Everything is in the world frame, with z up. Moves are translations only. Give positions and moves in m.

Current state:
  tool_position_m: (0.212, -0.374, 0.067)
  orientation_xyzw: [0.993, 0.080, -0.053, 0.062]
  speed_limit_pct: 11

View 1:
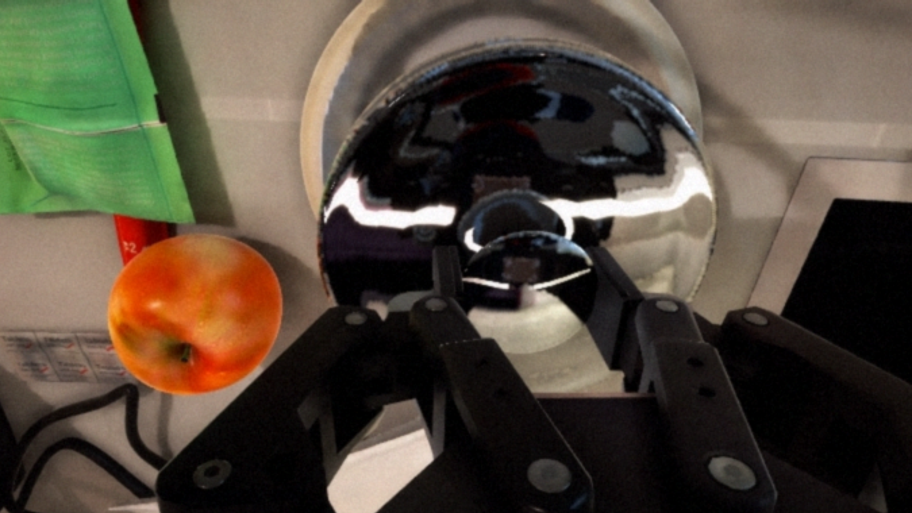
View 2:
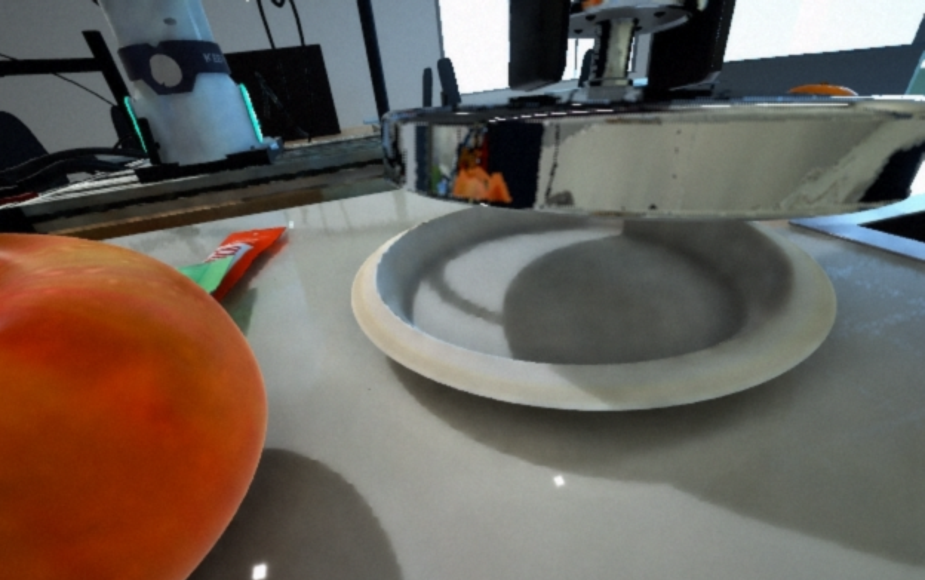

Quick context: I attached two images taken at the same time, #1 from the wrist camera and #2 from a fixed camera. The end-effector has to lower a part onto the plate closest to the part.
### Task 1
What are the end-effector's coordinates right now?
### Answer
(0.212, -0.374, 0.067)
